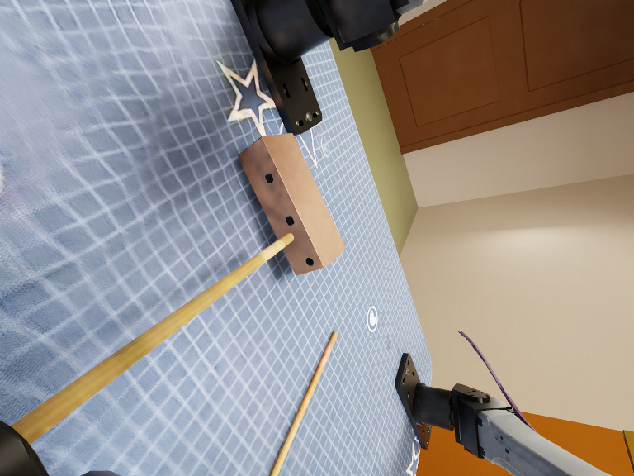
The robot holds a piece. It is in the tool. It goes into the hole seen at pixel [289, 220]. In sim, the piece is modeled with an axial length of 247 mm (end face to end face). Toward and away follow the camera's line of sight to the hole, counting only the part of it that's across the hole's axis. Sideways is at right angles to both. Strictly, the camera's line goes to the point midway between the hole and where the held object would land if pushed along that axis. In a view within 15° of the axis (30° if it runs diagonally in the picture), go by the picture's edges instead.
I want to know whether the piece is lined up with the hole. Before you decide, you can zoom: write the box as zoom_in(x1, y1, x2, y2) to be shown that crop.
zoom_in(240, 180, 340, 280)
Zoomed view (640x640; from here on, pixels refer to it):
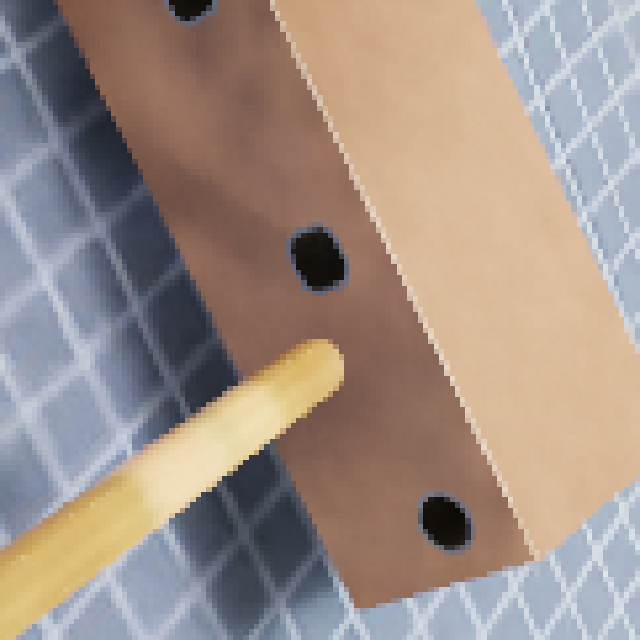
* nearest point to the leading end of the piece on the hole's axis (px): [221, 308]
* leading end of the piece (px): [322, 361]
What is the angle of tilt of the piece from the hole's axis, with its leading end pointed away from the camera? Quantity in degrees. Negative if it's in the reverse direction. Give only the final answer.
16
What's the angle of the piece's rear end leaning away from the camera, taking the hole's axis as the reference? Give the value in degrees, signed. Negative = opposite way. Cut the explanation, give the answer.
-16
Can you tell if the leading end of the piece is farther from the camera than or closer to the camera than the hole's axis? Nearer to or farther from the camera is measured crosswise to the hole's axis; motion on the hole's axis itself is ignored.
closer
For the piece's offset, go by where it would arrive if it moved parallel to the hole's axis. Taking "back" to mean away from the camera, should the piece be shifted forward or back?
back
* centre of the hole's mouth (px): [318, 259]
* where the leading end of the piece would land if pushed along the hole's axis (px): [414, 308]
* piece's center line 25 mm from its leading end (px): [242, 420]
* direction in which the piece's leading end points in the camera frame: [0.27, -0.26, 0.93]
